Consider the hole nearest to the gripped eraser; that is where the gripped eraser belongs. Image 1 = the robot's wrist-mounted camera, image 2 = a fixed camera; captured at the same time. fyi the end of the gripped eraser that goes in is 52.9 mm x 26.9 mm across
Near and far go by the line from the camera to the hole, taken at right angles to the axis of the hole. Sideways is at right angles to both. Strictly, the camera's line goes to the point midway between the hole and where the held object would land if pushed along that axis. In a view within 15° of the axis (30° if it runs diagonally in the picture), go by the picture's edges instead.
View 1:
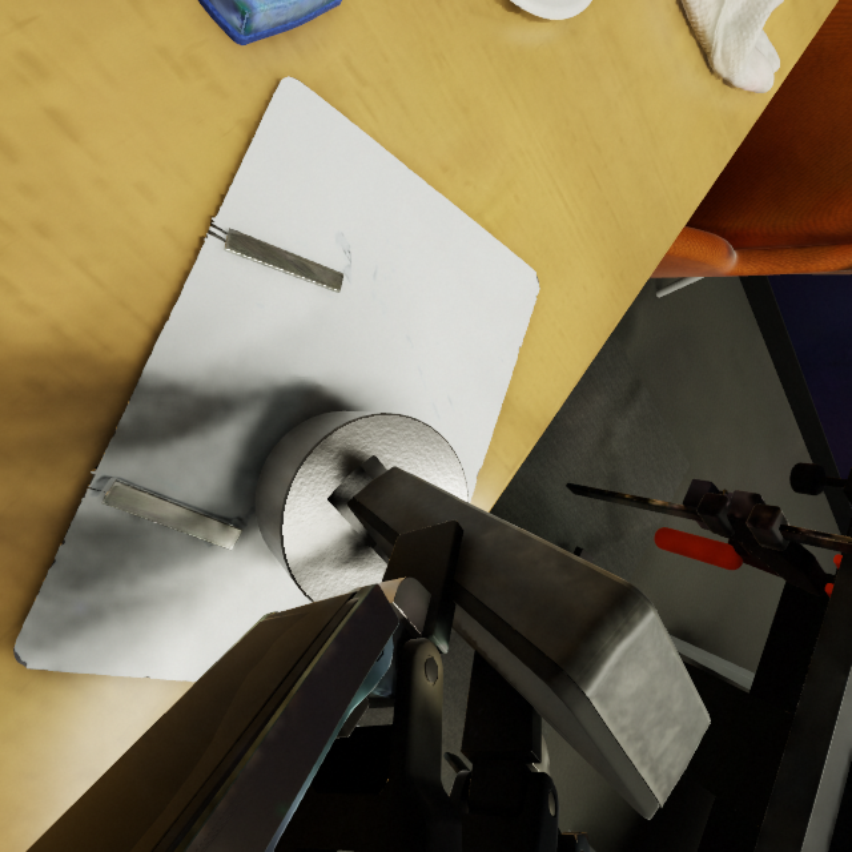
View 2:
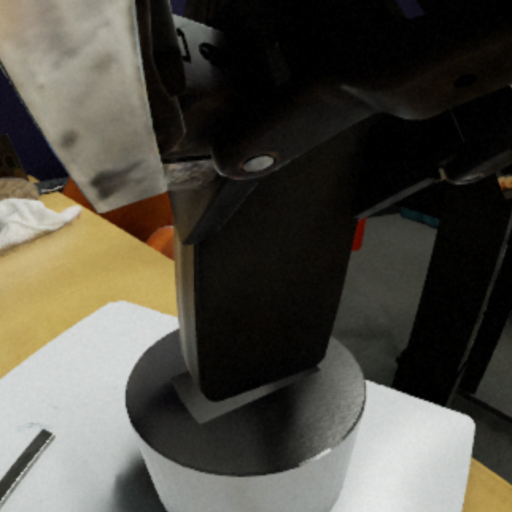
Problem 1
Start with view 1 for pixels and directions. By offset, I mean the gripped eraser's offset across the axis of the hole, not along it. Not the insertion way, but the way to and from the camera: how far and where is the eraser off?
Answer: 4.8 mm too far from the camera
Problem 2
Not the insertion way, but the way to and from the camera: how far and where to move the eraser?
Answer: 4.8 mm closer to the camera
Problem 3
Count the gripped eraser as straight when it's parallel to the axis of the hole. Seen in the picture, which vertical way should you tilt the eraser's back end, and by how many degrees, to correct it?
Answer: Up, 5.3°
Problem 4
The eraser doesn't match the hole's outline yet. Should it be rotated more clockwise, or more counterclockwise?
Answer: It should be rotated more counterclockwise.
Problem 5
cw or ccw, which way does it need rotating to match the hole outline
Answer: ccw
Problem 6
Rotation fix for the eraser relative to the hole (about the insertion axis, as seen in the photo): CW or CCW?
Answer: CCW
